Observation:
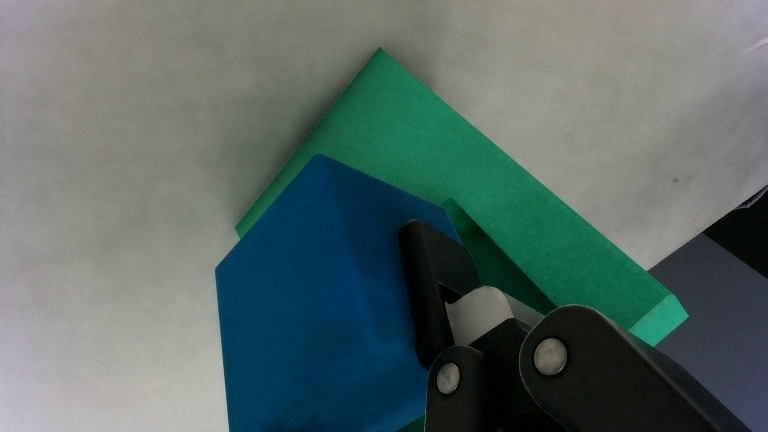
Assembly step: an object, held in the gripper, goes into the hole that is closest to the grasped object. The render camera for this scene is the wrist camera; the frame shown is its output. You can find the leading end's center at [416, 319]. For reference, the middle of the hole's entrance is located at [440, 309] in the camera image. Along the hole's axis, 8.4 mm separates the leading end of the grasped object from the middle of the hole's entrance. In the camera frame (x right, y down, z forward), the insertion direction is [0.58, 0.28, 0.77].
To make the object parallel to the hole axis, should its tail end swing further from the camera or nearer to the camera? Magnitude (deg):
Nearer, 9°

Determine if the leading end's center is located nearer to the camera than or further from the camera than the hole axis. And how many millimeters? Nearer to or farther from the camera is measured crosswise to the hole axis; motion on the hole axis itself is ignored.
Further, 2.6 mm

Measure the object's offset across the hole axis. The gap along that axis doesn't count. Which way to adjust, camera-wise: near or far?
Near.

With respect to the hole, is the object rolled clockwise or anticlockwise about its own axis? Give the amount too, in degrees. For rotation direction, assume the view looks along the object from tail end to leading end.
Clockwise, 12°

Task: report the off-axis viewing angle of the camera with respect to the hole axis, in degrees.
30°

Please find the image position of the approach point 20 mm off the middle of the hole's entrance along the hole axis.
[405, 300]

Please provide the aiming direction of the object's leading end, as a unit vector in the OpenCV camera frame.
[0.70, 0.26, 0.67]

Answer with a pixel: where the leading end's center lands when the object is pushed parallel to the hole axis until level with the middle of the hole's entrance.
[430, 322]

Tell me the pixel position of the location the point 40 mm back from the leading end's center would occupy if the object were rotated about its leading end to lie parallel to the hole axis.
[326, 301]
